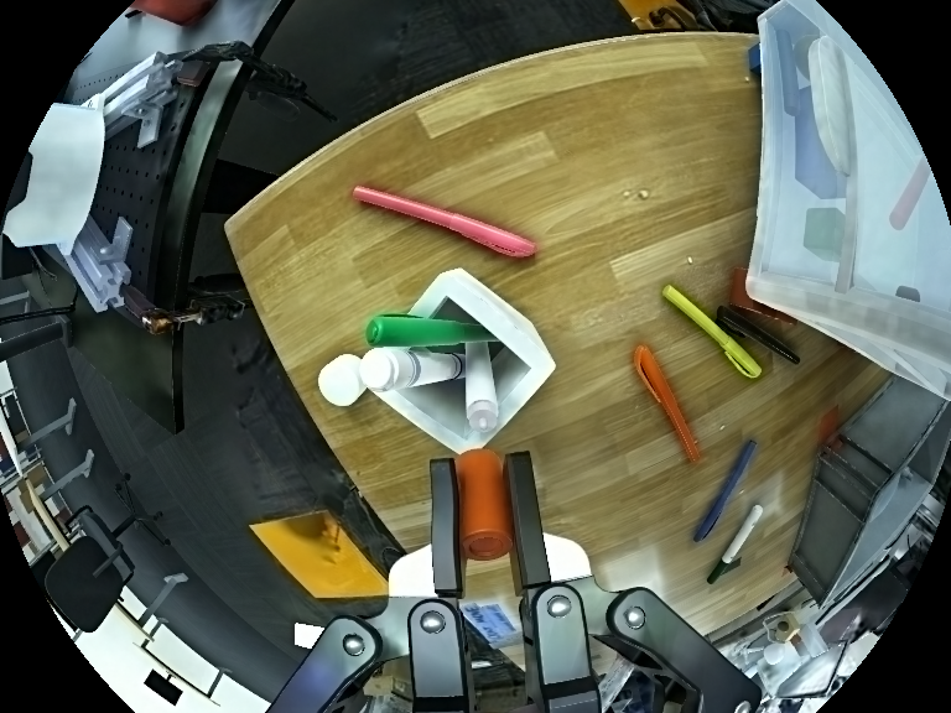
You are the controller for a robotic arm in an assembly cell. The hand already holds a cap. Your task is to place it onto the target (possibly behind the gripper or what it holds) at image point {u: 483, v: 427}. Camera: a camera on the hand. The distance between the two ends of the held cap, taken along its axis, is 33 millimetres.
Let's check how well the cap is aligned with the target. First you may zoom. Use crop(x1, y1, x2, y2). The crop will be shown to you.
crop(370, 390, 550, 570)
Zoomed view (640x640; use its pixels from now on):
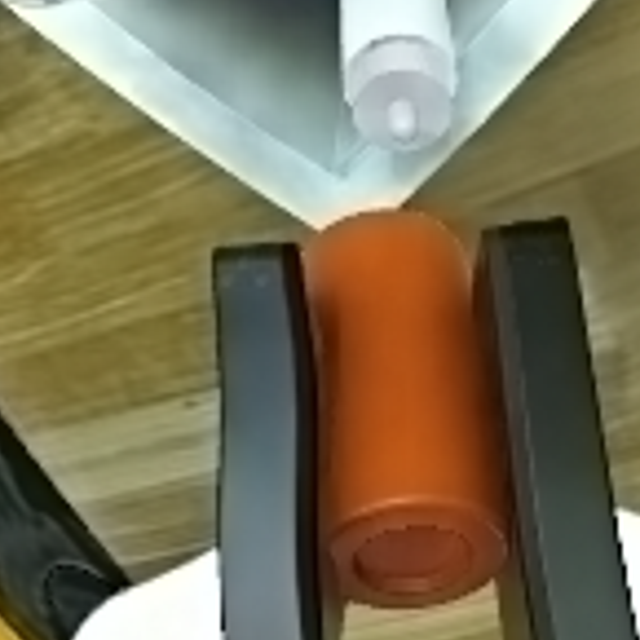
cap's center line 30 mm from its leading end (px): (409, 531)
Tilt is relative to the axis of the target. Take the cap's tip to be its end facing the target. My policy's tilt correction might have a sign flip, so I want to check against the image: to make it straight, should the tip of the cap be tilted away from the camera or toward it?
The tip should be tilted away from the camera.
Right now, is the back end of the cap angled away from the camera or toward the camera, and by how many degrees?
Away from the camera, 7 degrees
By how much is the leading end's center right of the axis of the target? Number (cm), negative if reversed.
-0.1
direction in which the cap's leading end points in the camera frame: [-0.06, -0.39, 0.92]
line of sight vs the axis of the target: 28°
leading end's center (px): (382, 272)
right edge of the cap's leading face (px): (467, 270)
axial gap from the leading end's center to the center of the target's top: 3.1 cm
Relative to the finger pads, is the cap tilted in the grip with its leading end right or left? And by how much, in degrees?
0°
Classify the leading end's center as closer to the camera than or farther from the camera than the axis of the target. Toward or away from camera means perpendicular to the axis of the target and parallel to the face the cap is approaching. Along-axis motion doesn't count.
closer
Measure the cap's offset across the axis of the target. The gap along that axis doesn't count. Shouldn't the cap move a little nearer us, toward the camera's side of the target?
No
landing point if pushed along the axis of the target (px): (391, 119)
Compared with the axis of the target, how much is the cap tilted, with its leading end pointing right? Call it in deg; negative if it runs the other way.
-6
